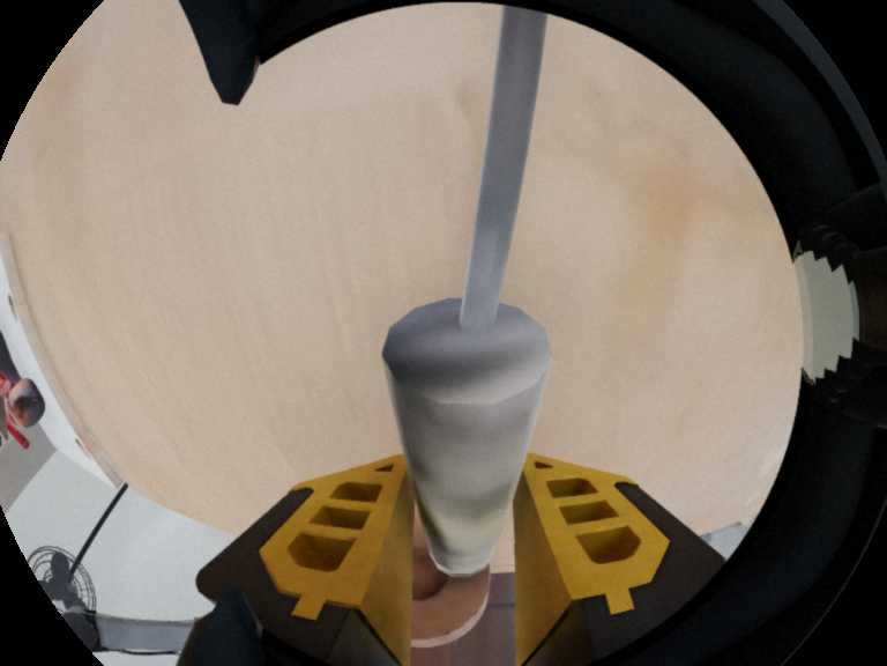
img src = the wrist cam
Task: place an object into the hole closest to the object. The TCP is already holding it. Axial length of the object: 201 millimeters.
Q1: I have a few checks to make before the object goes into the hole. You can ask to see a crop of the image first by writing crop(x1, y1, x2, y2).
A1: crop(270, 316, 620, 666)
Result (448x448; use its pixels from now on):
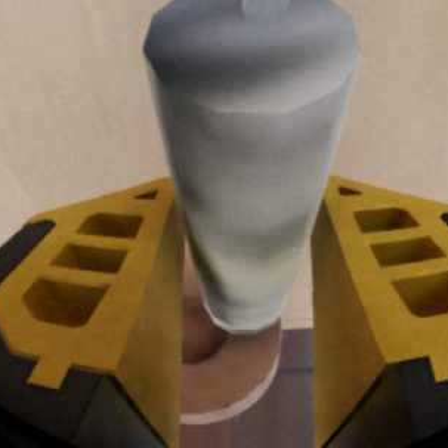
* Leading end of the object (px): [245, 298]
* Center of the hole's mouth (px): [187, 329]
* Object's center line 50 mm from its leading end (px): [250, 244]
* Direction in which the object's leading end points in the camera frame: [0.02, 0.80, 0.60]
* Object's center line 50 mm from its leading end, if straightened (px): [239, 215]
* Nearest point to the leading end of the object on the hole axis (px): [184, 321]
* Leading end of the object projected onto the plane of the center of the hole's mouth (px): [245, 307]
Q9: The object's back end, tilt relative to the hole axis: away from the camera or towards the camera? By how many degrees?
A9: Towards, 10 degrees
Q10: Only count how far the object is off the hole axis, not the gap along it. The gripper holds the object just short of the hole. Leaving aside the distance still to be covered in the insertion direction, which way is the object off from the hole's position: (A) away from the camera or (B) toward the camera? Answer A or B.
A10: A
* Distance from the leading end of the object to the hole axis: 21.8 mm
